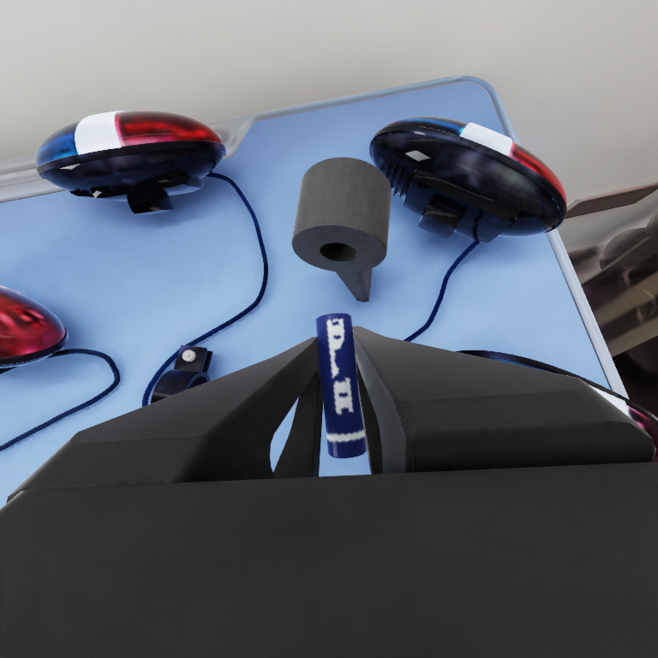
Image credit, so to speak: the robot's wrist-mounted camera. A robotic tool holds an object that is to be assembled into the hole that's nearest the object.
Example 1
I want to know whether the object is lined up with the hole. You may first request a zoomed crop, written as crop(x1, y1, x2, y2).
crop(200, 220, 460, 480)
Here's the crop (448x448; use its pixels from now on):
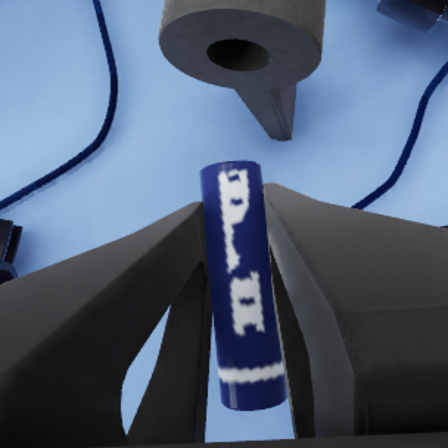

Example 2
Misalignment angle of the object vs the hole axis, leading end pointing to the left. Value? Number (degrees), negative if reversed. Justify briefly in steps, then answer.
Leading end at (229, 163)
50 mm back along its center line: (254, 400)
If it were straight, that would be at (200, 402)
The difference has a component of 54.1 px to the right
At about 4.91 px/mm, that's 54.1 / 4.91 = 11.0 mm
Its rear end leans asin(11.0 / 50) = 13° that way, so its leading end points to the left
Answer: 13

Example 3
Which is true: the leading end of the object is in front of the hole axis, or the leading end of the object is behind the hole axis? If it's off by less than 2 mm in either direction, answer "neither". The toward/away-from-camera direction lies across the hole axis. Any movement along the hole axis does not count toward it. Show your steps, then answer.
Leading end at (229, 163), hole at (238, 56)
Gap along the axis ≈ 25.5 mm
Pushed straight in, it lands at (241, 58)
Its miss has a component of 1.6 px away from the viewer
Scale that way ≈ 2.07 px/mm
Offset = 1.6 / 2.07 = 0.8 mm
Answer: neither

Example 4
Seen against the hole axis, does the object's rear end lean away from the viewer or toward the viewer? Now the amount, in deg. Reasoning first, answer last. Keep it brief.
If it were straight, the object would be seen about 75° from end-on
It's seen about 78° from end-on
Its rear end leans 78 - 75 = 3° away from the viewer, so its leading end points toward the viewer
Answer: away, 3°
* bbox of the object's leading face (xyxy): [198, 155, 260, 170]
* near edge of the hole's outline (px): (240, 39)
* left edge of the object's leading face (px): (198, 166)
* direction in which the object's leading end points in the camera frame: [-0.10, -0.98, 0.16]
